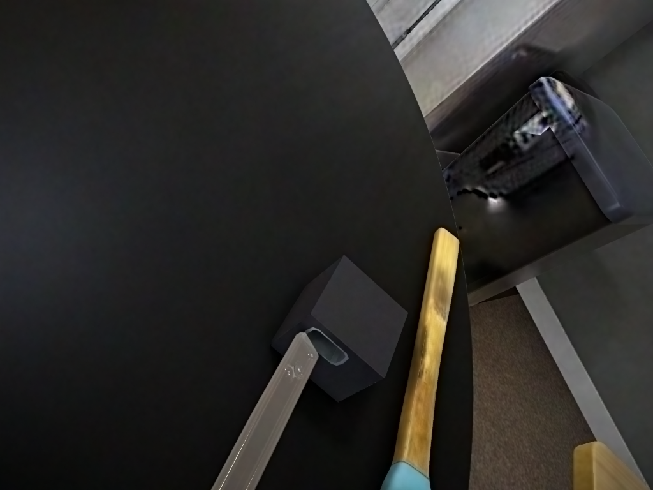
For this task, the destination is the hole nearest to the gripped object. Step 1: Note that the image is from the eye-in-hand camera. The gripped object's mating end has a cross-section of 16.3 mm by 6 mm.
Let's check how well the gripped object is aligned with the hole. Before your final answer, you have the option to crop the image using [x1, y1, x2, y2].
[190, 240, 370, 420]
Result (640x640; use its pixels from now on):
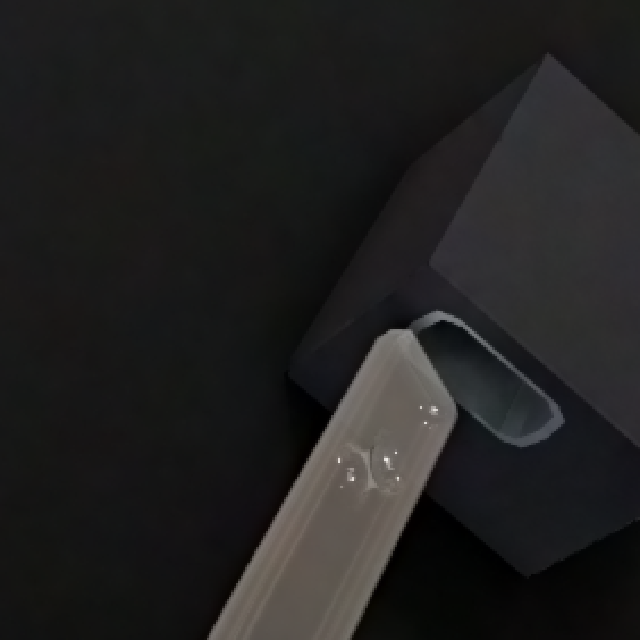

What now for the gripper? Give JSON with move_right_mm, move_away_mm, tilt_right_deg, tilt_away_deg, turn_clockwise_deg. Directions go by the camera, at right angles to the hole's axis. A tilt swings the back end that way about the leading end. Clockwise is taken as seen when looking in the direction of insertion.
{"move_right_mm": 7.6, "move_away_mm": 0.1, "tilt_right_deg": 0, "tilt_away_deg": 7, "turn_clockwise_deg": -21}

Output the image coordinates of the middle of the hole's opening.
[480, 380]

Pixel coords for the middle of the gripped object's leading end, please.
[422, 369]

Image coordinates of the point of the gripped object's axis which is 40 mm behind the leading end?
[308, 582]

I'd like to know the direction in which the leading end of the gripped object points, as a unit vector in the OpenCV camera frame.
[0.30, -0.46, 0.83]

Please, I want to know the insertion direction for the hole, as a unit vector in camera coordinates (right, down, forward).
[0.35, -0.55, 0.76]

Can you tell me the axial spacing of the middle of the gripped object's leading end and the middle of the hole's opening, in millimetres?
3.1 mm

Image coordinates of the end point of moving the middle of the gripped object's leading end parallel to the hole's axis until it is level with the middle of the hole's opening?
[430, 353]

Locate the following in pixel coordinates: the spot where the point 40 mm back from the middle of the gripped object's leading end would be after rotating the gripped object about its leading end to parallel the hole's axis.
[295, 605]
